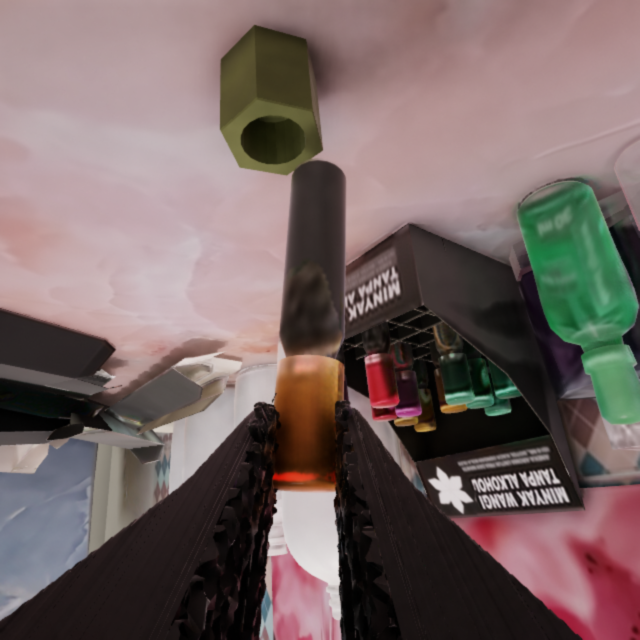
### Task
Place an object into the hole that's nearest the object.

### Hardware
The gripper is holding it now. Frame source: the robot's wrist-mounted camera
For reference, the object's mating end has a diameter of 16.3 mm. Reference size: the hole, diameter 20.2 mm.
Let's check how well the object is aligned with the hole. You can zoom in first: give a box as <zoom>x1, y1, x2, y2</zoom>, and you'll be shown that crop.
<zoom>170, 40, 510, 380</zoom>
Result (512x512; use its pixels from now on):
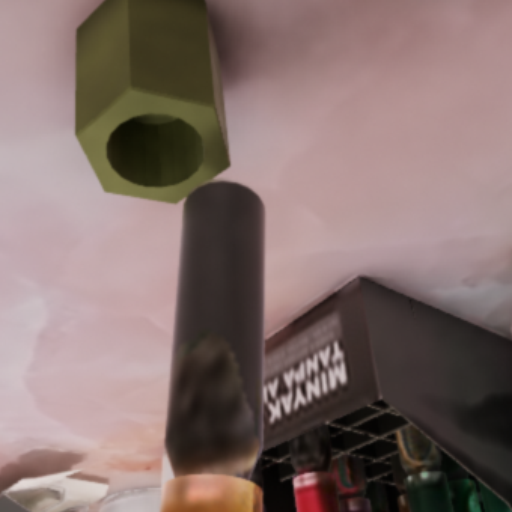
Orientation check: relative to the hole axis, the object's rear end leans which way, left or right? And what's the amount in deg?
Left, 7 degrees
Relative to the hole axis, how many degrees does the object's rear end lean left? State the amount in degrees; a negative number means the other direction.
7
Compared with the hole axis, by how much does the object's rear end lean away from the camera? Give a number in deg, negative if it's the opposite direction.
-2
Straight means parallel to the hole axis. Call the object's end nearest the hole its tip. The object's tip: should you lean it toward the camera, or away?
toward
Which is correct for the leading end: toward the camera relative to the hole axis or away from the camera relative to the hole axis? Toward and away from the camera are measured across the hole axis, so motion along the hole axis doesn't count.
Toward
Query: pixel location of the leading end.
(224, 206)
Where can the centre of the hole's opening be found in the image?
(155, 153)
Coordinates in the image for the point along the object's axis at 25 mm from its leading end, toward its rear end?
(219, 313)
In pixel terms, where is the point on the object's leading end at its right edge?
(265, 207)
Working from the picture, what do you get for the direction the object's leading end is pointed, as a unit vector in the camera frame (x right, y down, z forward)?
[0.04, -0.91, 0.42]
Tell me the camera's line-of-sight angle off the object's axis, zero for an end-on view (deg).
48 degrees
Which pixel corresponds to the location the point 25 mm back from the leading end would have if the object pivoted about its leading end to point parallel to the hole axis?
(235, 315)
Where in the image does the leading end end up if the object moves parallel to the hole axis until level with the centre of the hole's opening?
(218, 145)
